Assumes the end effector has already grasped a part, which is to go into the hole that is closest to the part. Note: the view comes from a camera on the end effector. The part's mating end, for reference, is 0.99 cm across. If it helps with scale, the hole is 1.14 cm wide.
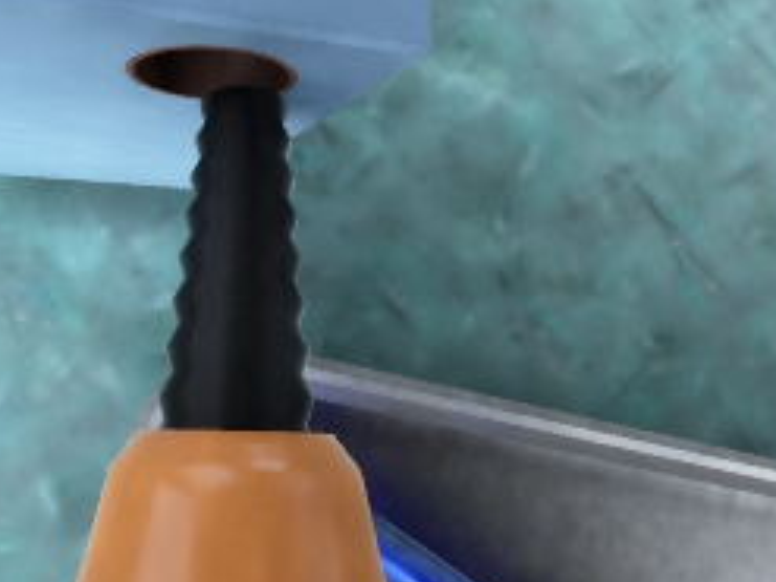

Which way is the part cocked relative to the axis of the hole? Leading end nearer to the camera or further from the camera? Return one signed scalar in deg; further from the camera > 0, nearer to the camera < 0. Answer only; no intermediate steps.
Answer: 13

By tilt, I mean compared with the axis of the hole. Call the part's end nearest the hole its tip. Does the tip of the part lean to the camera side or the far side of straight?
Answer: It leans to the far side, by 13°.
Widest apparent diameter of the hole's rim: 158 px
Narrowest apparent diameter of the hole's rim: 50 px
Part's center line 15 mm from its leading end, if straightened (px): [236, 301]
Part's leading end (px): [244, 102]
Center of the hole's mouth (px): [212, 76]
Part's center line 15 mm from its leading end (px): [239, 297]
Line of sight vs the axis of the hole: 72°
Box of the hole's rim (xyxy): [132, 48, 290, 99]

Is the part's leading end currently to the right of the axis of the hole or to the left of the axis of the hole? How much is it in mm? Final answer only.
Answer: 2.5 mm right

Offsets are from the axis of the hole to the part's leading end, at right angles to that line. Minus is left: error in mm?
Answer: 2.5 mm
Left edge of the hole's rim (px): [133, 72]
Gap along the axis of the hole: 1.1 mm
